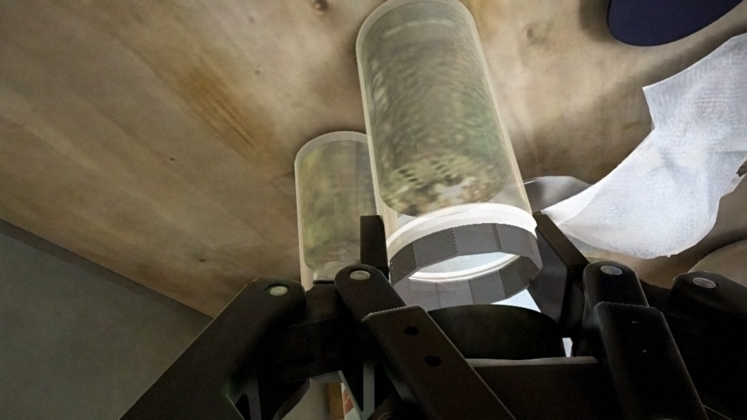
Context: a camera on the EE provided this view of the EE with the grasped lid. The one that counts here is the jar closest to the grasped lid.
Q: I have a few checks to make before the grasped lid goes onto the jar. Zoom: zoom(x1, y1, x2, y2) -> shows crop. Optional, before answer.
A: zoom(230, 80, 570, 420)
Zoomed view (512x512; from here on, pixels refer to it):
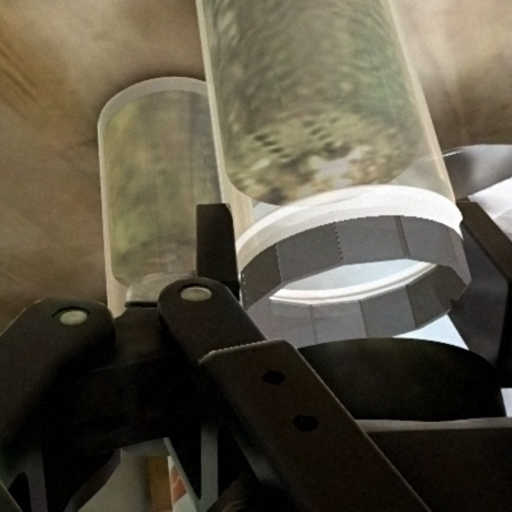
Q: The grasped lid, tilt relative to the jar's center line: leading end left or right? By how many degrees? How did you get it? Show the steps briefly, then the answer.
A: Leading end at [356, 395]
10 mm back along its center line: [363, 450]
If it were straight, that would be at [368, 451]
The difference has a component of 4.6 px left
At about 5.69 px/mm, that's 4.6 / 5.69 = 0.8 mm
Its rear end leans asin(0.8 / 10) = 5° that way, so its leading end points right
=> right, 5°
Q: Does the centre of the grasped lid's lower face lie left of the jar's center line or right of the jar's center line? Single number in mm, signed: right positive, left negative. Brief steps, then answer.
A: Leading end at [356, 395], jar at [357, 309]
Gap along the axis ≈ 16.5 mm
Pushed straight on, it lands at [338, 312]
Its miss has a component of 19.8 px left
Scale that way ≈ 5.21 px/mm
Offset = 19.8 / 5.21 = 3.8 mm
=> -3.8
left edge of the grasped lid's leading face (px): [221, 410]
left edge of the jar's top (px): [246, 331]
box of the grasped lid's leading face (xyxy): [219, 336, 498, 440]
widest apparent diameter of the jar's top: 230 px
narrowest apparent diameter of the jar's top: 84 px
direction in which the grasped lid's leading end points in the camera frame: [-0.03, -0.82, 0.57]
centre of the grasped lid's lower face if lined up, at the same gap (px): [376, 392]
